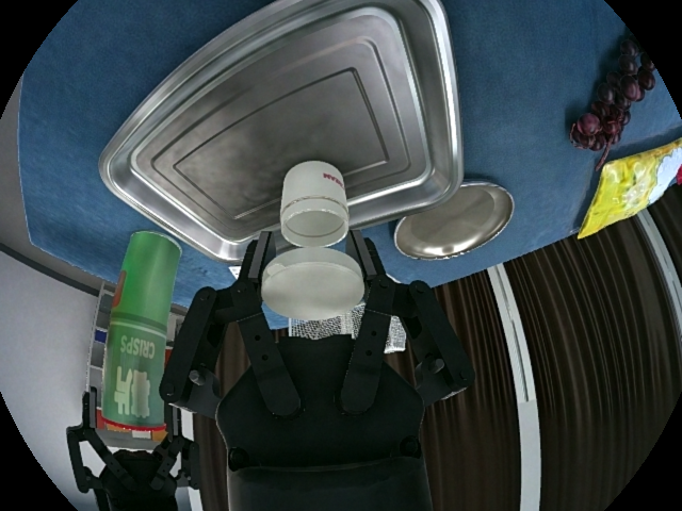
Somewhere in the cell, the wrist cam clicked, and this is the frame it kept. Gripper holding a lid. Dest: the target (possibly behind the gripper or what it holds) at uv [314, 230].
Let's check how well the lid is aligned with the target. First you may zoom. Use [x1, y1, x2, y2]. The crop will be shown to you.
[200, 110, 400, 310]
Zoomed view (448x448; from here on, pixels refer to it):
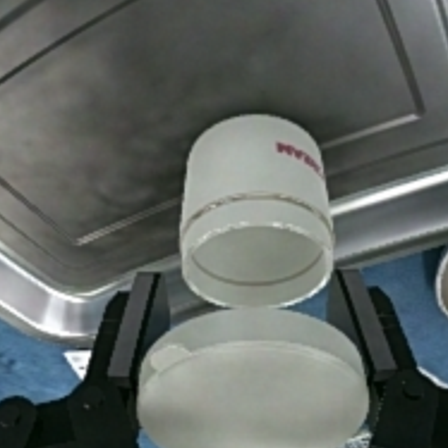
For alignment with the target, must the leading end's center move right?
Yes
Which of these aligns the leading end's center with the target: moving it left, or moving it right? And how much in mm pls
Right, 2.7 mm
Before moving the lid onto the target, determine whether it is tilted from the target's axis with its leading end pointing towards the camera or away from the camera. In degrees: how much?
Away, 12°
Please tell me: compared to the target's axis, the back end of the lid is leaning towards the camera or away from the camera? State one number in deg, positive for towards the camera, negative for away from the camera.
12
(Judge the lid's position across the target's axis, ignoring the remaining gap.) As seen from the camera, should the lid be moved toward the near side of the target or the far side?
far
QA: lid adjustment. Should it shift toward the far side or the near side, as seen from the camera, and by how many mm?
Far side, 14.2 mm
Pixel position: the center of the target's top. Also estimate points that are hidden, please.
(257, 271)
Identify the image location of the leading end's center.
(252, 383)
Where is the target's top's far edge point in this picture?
(258, 310)
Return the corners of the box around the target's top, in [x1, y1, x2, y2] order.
[181, 221, 333, 310]
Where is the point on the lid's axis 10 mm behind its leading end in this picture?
(253, 419)
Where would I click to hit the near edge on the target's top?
(256, 221)
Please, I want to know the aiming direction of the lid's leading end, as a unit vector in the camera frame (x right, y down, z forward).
[-0.11, -0.74, 0.66]
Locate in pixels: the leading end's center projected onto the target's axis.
(263, 405)
